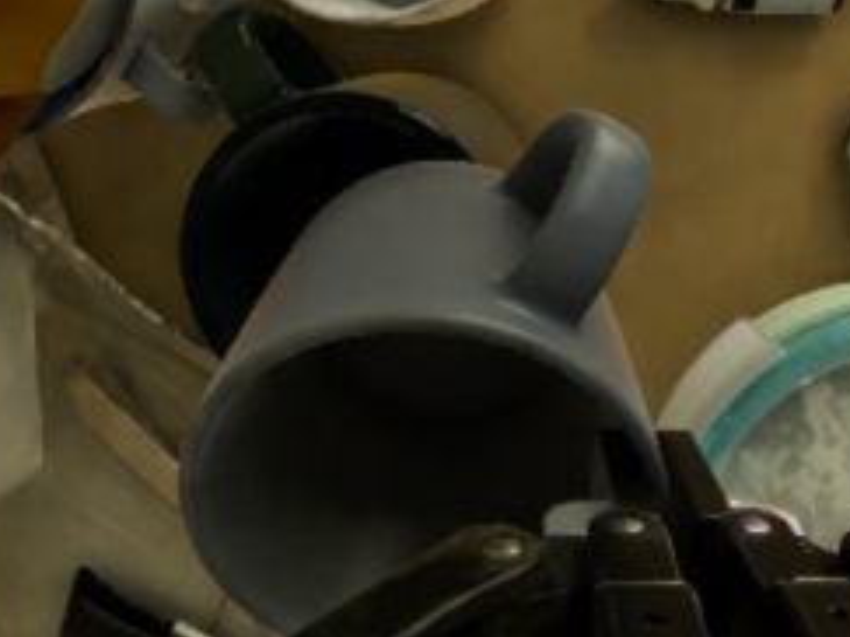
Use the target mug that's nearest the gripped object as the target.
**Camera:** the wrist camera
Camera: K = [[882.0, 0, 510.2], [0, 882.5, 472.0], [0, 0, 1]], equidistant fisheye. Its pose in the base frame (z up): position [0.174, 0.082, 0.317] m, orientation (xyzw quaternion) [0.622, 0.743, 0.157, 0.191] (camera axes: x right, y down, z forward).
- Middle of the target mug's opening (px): [333, 265]
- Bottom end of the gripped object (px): [443, 297]
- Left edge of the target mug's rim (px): [190, 268]
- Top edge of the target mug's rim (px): [324, 108]
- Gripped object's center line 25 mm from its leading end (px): [437, 351]
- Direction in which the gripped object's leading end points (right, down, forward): [-0.01, -0.65, 0.76]
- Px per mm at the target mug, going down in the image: 3.5
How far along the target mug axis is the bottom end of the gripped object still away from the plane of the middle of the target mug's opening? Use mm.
Hard to tell from this far: probably 0 to 22 mm. A closer look would settle it.
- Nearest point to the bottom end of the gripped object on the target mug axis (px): [319, 279]
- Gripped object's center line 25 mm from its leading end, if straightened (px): [425, 329]
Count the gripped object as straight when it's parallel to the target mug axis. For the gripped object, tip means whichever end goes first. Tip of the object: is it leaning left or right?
Left.
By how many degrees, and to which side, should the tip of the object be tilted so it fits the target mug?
6° to the right
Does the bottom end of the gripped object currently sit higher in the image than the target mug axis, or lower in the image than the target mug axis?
Lower
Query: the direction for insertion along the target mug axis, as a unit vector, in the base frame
[0.00, 0.00, -1.00]
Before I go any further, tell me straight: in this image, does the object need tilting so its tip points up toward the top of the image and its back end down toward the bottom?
No
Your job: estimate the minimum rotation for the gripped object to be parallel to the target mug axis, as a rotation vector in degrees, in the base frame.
[8, -12, 0]
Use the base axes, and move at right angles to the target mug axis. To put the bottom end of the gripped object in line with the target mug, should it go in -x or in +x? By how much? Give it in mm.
0.3 mm +x
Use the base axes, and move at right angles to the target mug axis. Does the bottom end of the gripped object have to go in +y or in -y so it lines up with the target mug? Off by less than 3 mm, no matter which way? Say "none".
-y
